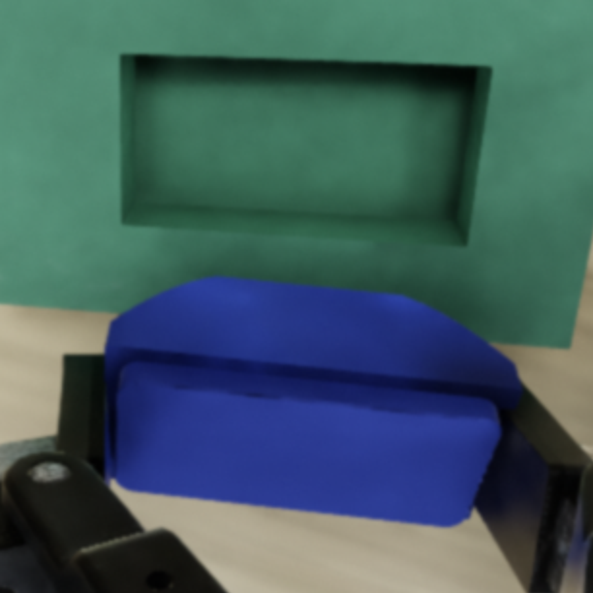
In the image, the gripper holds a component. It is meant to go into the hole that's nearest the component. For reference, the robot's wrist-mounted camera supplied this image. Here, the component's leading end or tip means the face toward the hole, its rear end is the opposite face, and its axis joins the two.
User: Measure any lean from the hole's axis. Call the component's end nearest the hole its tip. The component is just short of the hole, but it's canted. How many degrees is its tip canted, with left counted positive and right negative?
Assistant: +3.8°

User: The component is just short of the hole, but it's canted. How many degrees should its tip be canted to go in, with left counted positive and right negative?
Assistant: -3.8°

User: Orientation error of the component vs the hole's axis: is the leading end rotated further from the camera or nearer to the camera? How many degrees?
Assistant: nearer, 15.7°

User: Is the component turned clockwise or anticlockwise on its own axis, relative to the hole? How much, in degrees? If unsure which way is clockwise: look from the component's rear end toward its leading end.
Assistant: clockwise, 4.6°

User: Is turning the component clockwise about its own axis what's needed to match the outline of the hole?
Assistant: no

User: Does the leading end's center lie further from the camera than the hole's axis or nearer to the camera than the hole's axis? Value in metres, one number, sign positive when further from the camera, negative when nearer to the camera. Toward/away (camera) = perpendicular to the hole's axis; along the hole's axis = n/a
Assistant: 0.0335

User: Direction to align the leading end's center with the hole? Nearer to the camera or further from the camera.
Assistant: nearer
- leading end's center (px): (294, 354)
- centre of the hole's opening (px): (294, 151)
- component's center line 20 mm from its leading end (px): (296, 438)
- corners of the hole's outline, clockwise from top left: (119, 53), (493, 66), (467, 247), (120, 225)
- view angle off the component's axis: 43.4°
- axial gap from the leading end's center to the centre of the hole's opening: 0.0149 m
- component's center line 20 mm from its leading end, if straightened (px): (291, 411)
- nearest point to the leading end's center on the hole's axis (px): (291, 174)
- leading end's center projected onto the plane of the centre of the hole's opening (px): (297, 318)
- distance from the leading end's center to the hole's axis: 0.0336 m
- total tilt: 16.2°
